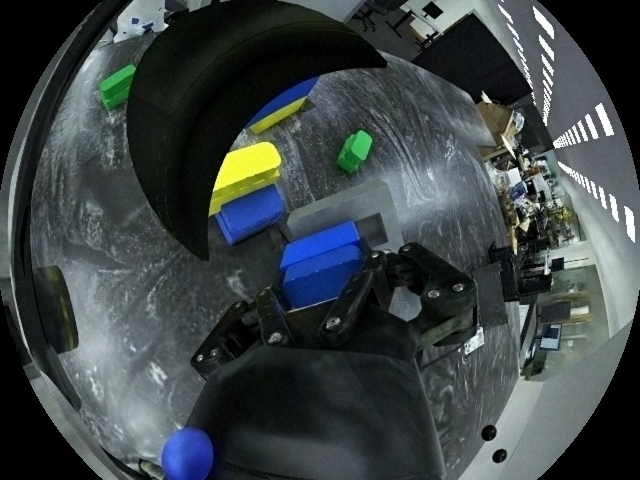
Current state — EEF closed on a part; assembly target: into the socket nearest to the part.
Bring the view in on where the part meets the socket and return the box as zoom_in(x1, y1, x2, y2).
zoom_in(220, 140, 420, 340)
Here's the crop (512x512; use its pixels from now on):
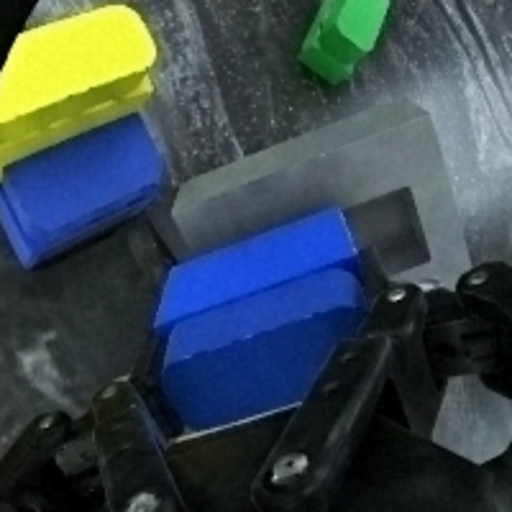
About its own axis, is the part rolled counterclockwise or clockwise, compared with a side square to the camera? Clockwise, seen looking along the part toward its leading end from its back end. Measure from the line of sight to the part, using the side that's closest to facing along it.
Counterclockwise
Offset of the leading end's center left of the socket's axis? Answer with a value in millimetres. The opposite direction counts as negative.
26.9
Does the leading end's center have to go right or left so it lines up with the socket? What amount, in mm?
Right, 26.9 mm
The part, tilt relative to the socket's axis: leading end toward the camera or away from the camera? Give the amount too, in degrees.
Away, 0.6°
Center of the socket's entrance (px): (340,254)
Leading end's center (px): (268,275)
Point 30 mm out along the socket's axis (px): (354,294)
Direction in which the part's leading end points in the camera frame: [0.00, -0.43, 0.90]
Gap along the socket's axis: 8.7 mm
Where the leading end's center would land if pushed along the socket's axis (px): (267,264)
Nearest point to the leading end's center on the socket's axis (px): (343,265)
